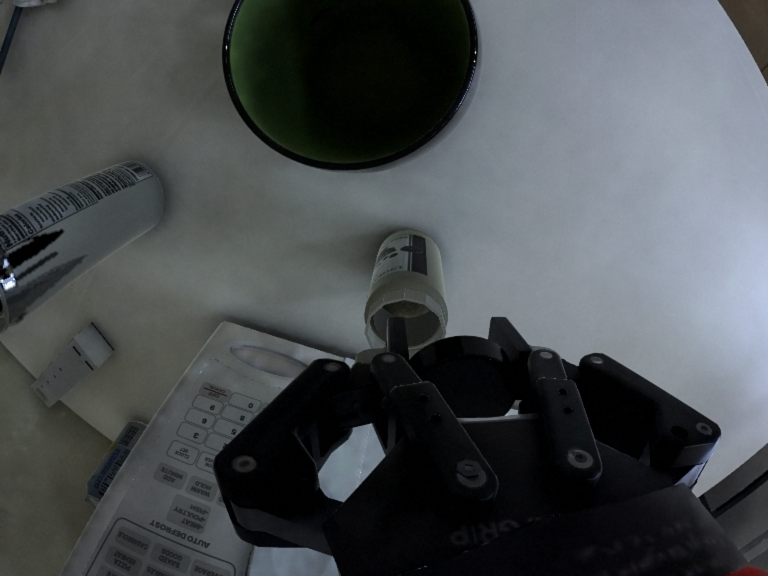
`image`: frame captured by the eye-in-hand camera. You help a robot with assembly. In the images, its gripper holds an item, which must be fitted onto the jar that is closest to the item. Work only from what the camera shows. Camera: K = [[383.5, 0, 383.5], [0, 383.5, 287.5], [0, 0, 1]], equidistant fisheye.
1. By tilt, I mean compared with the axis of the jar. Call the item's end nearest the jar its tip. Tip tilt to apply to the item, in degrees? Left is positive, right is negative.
-5°
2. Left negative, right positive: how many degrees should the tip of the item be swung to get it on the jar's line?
5°
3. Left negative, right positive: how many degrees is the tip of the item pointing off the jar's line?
-5°
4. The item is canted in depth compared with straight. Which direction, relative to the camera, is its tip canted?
Toward the camera
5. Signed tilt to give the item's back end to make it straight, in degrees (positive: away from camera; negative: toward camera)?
-2°
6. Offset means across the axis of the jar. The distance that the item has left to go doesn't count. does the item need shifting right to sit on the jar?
no
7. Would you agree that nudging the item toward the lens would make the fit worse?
Yes
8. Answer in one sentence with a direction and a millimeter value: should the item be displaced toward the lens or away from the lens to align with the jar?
It should be displaced 1.2 mm away from the lens.
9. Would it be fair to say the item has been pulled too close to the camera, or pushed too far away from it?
pulled
